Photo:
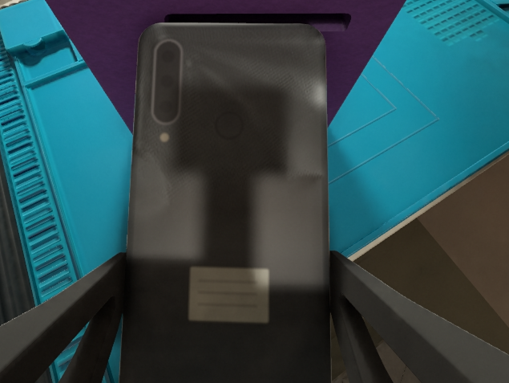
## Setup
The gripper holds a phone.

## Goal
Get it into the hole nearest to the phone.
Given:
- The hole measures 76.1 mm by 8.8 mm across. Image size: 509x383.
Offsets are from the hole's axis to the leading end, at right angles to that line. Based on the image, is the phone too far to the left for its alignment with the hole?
Yes
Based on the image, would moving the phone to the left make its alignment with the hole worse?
Yes
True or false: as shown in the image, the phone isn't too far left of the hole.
False
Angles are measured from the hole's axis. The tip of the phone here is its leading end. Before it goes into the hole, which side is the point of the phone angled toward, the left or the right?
It's angled toward the right.
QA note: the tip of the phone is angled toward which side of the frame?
Right
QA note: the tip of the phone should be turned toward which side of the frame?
Left
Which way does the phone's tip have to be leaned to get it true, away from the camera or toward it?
Away
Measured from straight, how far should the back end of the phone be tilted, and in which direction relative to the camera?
20°, toward the camera
